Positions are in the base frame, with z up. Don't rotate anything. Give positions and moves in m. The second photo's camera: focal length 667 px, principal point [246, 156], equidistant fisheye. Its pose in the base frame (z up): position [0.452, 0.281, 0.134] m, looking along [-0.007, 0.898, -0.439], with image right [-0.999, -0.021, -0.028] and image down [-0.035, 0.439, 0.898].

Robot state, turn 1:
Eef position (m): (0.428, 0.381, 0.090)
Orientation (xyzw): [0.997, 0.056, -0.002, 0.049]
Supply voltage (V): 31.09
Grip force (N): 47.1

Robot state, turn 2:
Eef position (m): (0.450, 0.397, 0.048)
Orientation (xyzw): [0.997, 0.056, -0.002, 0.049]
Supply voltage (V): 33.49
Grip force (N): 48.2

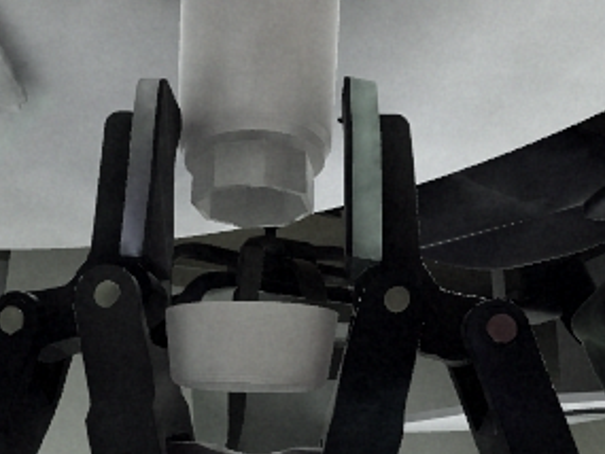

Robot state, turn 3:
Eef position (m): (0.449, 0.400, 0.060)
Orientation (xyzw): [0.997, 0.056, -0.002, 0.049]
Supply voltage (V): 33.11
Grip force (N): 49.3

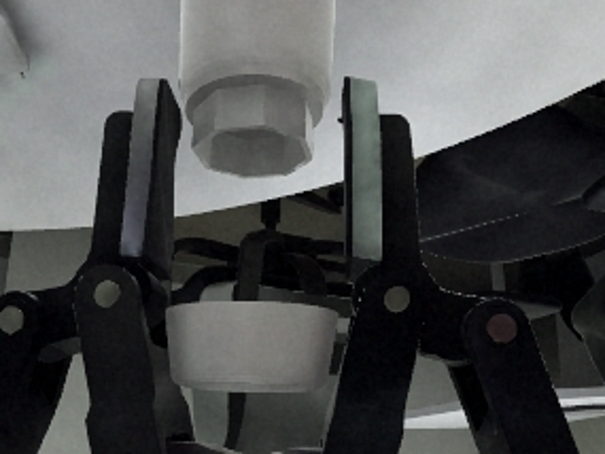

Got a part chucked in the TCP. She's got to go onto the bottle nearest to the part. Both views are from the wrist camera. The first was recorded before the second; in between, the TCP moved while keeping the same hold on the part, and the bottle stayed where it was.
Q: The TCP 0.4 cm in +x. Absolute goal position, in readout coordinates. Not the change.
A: (0.453, 0.400, 0.060)
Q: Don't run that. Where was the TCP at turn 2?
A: (0.450, 0.397, 0.048)
